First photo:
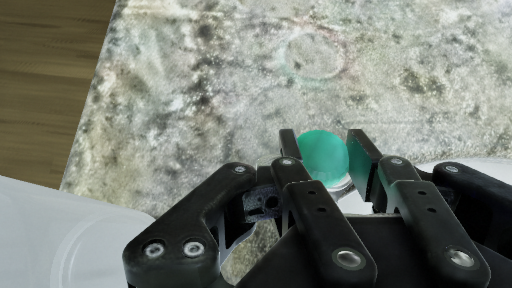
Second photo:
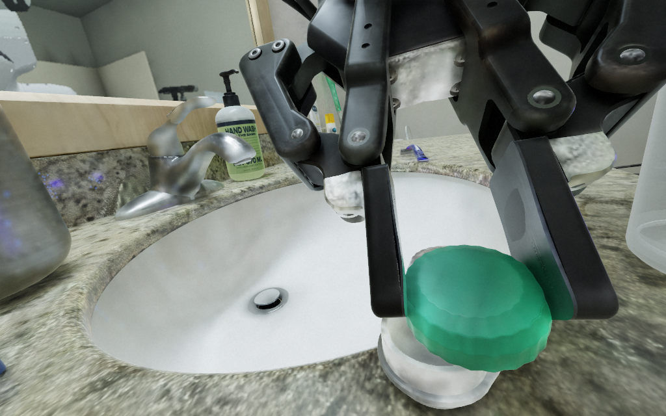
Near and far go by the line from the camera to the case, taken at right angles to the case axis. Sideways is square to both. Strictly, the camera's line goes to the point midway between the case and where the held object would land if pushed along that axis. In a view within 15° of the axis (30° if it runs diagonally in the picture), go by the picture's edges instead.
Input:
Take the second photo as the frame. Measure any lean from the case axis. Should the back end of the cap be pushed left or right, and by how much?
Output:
Right, 4°

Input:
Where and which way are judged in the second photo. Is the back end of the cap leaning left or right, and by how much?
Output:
Left, 4°

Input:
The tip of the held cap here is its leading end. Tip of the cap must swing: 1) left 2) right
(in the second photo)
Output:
1

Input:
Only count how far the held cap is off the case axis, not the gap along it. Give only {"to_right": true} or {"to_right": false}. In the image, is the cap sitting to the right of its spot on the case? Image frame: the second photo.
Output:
{"to_right": true}

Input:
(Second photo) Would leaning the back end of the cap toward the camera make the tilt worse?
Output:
Yes

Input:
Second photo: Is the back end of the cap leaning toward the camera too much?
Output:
Yes

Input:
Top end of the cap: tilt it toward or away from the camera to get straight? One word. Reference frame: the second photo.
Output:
away
